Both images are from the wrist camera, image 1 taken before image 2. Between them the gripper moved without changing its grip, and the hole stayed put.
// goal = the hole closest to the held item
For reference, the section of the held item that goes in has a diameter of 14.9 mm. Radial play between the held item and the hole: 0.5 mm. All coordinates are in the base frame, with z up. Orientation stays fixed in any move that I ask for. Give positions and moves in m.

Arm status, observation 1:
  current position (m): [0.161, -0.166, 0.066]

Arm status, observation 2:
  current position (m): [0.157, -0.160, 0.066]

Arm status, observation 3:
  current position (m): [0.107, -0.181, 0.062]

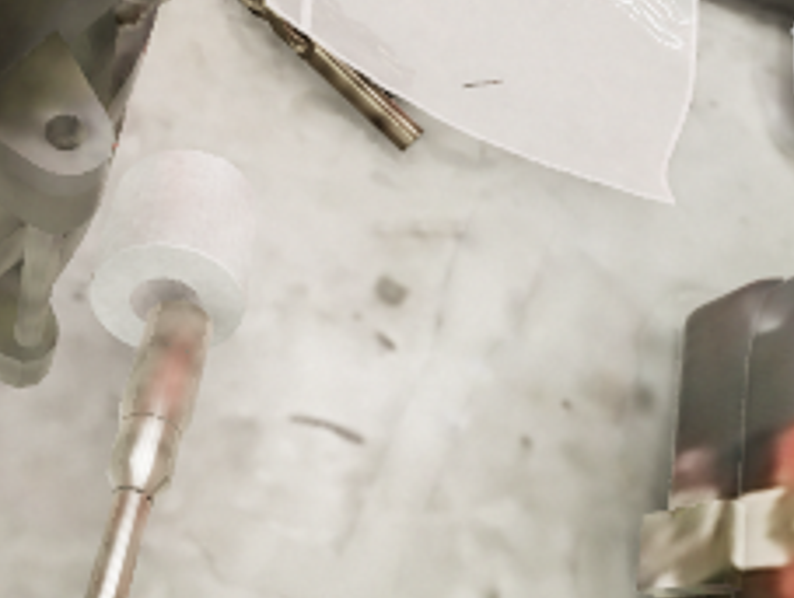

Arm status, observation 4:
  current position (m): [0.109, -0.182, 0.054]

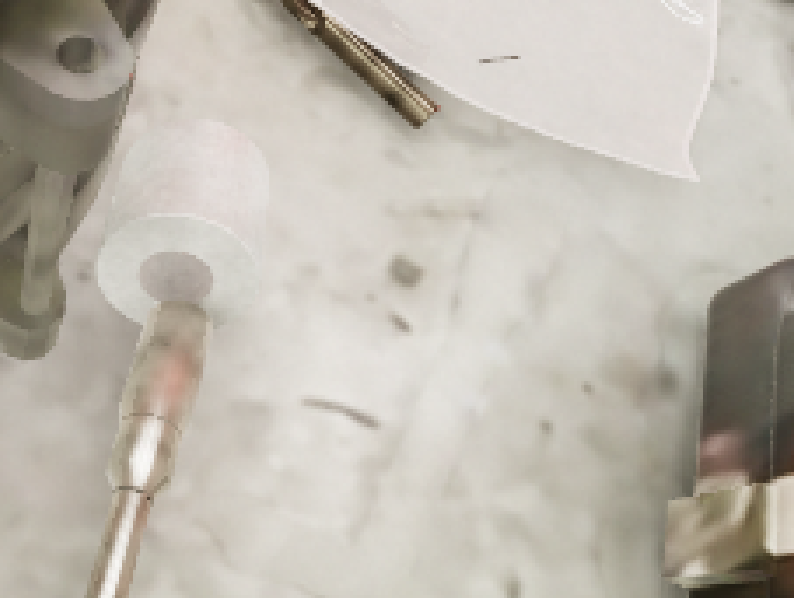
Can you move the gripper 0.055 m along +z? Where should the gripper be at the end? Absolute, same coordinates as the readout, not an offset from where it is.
[0.109, -0.182, 0.109]
